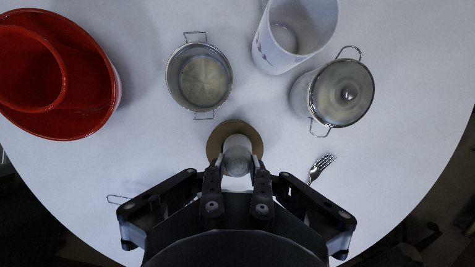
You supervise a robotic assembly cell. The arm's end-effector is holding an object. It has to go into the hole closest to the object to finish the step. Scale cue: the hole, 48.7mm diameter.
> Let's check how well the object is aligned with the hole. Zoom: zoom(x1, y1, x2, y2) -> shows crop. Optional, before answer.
zoom(180, 100, 280, 200)
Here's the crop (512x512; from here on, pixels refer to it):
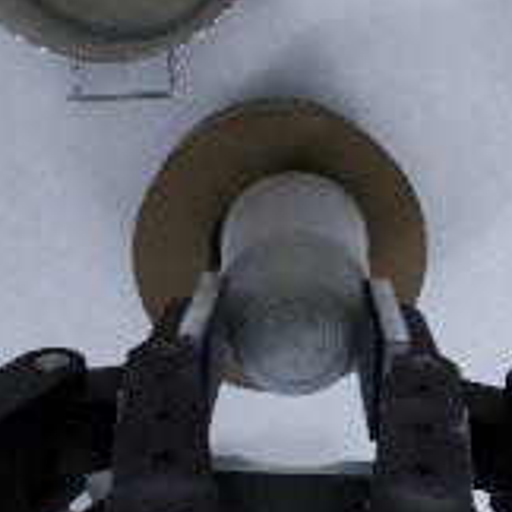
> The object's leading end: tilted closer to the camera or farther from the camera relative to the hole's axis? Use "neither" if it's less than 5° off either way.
neither
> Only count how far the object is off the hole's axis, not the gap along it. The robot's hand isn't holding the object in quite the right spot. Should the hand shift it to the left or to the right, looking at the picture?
It should shift it to the left.
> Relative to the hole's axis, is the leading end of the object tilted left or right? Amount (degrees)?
3° right
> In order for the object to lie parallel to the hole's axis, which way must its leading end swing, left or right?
Left
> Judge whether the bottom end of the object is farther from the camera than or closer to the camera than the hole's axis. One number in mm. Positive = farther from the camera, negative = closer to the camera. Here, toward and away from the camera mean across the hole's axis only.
-7.7
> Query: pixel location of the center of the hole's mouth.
(281, 257)
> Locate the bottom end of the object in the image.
(294, 241)
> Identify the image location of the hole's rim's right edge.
(355, 245)
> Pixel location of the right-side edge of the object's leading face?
(365, 231)
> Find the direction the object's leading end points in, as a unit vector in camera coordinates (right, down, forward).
[0.00, -0.22, 0.98]
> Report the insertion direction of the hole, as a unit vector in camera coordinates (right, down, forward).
[-0.06, -0.20, 0.98]
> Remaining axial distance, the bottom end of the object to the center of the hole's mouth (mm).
Unclear at this size: probably 0 to 24 mm. A closer look would help.
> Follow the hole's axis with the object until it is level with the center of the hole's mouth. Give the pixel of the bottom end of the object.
(292, 232)
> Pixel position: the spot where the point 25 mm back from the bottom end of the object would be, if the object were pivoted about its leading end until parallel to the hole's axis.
(299, 268)
